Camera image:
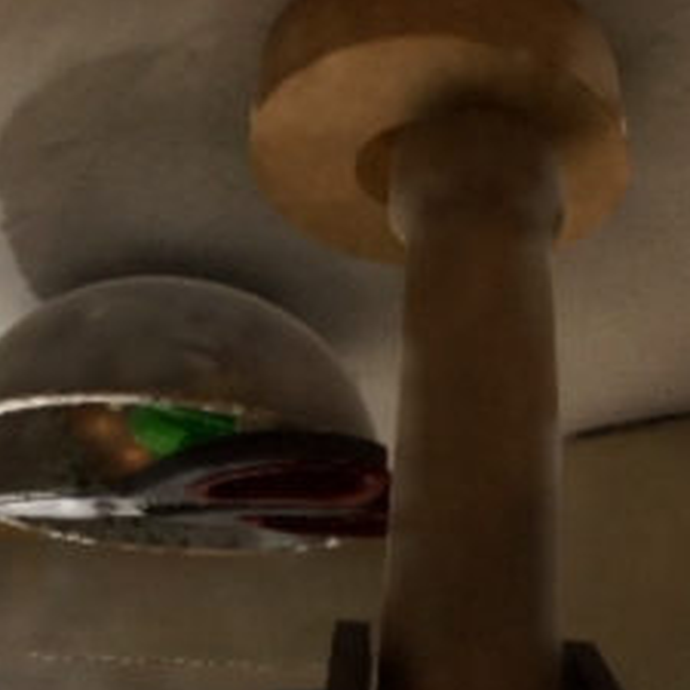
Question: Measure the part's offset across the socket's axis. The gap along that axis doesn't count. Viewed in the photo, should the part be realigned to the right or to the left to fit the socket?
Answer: Left
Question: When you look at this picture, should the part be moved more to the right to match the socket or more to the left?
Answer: left
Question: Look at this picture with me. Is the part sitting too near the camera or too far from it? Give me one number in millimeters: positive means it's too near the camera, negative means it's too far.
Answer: +11.6 mm
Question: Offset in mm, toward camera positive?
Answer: 11.6 mm
